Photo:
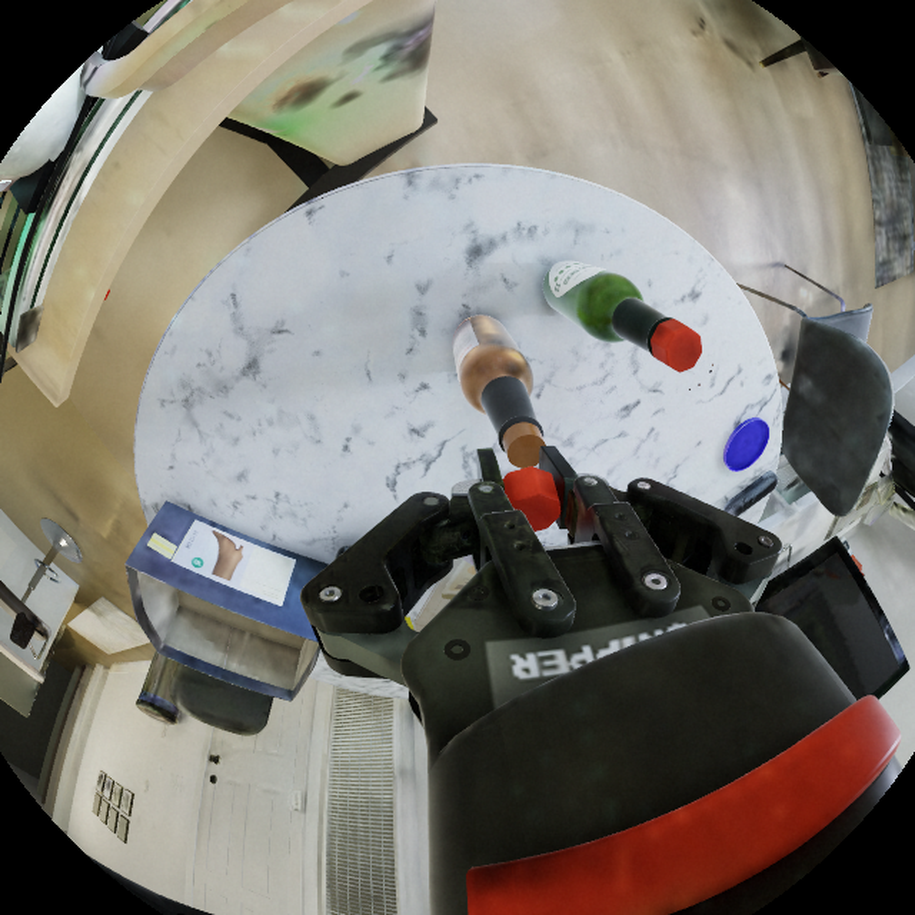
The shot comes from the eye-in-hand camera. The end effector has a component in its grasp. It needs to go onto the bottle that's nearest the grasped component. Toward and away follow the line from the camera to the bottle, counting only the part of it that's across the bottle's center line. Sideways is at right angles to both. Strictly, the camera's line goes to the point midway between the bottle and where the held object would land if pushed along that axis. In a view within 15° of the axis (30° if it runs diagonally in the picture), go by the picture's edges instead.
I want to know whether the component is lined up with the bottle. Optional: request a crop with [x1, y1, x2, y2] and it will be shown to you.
[430, 370, 600, 540]
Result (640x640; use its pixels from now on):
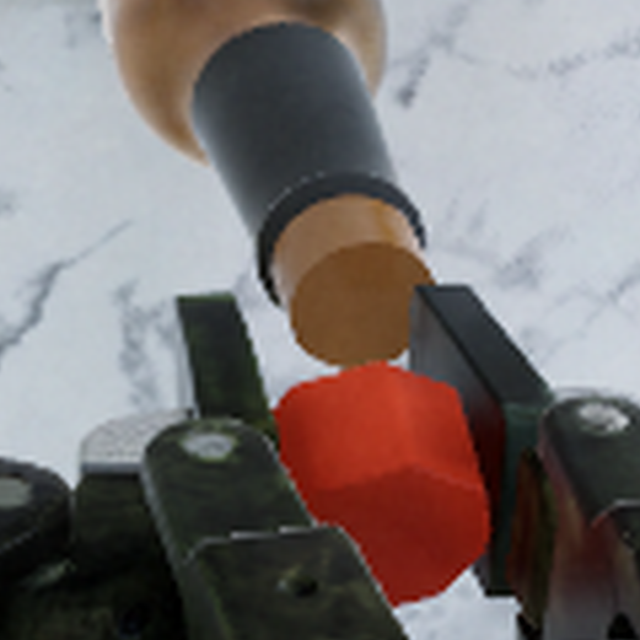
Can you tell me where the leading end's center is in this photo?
[356, 446]
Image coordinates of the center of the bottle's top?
[364, 308]
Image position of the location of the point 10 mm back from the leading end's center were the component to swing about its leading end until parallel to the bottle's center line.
[376, 508]
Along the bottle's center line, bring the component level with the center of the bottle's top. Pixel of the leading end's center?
[297, 267]
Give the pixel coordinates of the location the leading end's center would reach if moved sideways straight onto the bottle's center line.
[432, 487]
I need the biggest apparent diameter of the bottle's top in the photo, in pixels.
154
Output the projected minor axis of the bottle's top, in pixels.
123
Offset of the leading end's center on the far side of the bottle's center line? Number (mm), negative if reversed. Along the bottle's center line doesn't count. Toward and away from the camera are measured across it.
-9.6
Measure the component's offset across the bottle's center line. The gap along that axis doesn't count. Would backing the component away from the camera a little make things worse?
No
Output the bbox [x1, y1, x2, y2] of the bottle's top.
[289, 242, 438, 369]
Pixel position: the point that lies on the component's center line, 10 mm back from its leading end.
[375, 515]
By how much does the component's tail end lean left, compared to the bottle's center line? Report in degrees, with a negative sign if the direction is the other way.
+3
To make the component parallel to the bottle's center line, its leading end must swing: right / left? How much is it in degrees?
3 degrees left
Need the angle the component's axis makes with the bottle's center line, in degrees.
6
